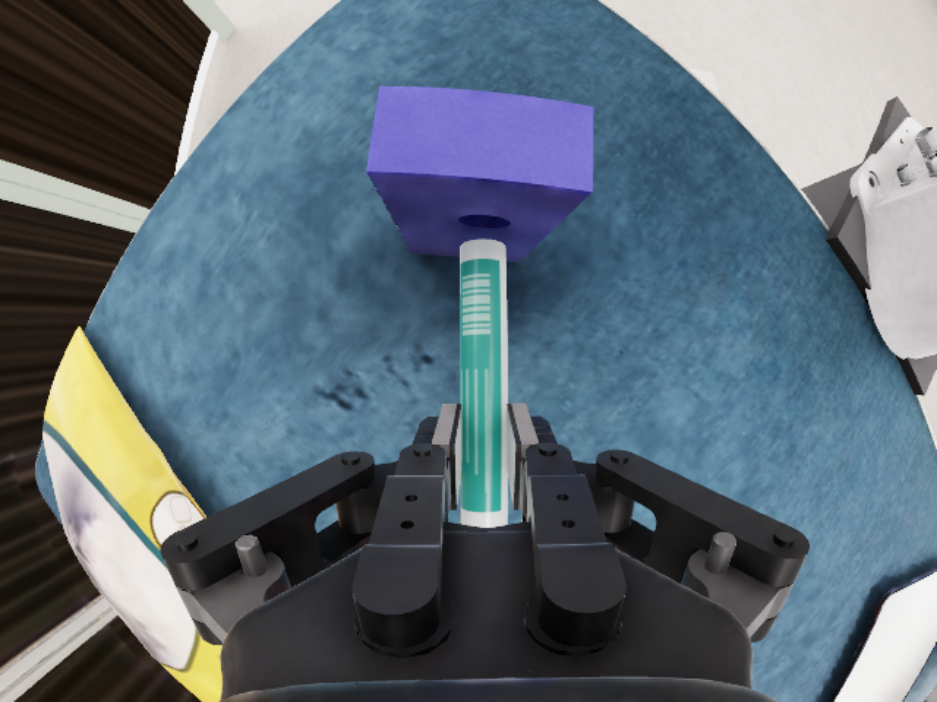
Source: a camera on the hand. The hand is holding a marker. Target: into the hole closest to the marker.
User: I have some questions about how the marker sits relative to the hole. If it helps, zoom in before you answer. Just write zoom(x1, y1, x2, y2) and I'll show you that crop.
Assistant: zoom(390, 160, 630, 400)
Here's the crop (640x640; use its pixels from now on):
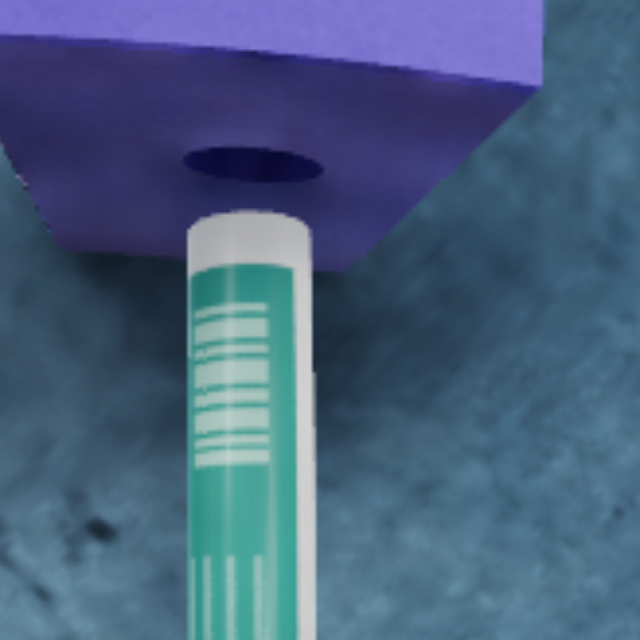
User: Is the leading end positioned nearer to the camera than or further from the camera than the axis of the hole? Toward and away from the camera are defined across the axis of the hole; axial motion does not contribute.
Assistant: Further
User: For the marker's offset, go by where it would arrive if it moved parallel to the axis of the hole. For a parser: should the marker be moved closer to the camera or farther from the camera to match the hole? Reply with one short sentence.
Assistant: It should be moved closer to the camera.
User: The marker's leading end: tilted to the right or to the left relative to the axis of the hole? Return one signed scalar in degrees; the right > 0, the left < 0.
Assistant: -5
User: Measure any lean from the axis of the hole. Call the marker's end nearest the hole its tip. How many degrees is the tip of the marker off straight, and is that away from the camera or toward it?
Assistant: 9°, away from the camera
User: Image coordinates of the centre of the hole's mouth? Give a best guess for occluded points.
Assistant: (252, 165)
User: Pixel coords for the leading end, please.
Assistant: (248, 231)
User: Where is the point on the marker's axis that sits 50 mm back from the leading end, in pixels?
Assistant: (251, 589)
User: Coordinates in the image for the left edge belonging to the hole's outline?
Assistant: (182, 160)
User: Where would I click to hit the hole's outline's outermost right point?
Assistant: (323, 171)
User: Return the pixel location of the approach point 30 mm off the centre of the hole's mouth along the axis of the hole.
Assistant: (235, 391)
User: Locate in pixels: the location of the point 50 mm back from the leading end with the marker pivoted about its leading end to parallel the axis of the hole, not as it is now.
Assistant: (220, 586)
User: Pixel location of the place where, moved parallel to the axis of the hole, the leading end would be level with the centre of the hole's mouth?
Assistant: (252, 185)
